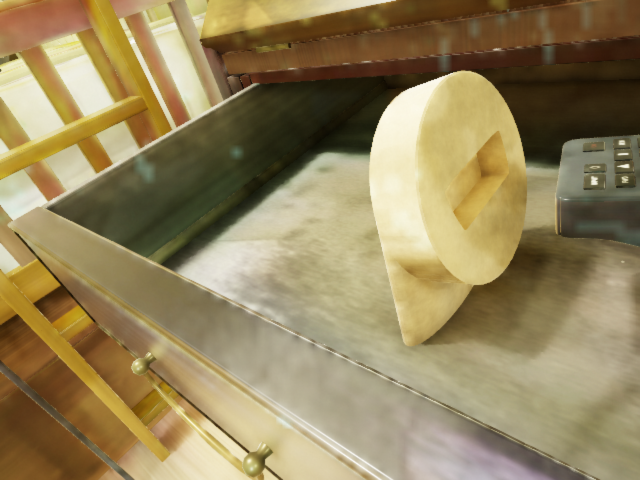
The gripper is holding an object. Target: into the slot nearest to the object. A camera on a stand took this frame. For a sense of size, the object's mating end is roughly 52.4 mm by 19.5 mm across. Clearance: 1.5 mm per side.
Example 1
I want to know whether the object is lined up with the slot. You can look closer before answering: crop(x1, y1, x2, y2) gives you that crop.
crop(340, 40, 640, 340)
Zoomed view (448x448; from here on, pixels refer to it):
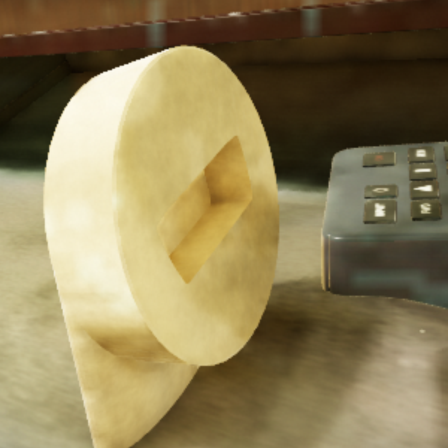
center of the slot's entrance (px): (210, 207)
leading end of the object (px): (326, 219)
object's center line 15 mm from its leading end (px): (395, 217)
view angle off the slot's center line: 62°
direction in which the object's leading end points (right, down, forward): [-0.83, -0.04, 0.56]
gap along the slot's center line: 29 mm
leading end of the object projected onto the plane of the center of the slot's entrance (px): (222, 230)

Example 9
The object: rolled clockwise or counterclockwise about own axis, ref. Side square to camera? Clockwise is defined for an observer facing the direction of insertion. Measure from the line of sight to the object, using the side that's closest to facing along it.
counterclockwise

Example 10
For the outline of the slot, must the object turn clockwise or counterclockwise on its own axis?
counterclockwise

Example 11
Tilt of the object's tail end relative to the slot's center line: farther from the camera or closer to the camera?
farther

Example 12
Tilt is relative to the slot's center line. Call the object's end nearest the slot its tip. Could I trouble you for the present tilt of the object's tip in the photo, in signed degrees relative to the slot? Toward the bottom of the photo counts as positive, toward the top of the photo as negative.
-5°

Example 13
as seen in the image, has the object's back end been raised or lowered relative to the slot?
it's been lowered.

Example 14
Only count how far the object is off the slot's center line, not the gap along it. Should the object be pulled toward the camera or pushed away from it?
pulled

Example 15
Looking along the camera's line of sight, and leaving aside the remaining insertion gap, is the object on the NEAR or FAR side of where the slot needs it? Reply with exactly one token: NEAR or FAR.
FAR
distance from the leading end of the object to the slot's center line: 9 mm
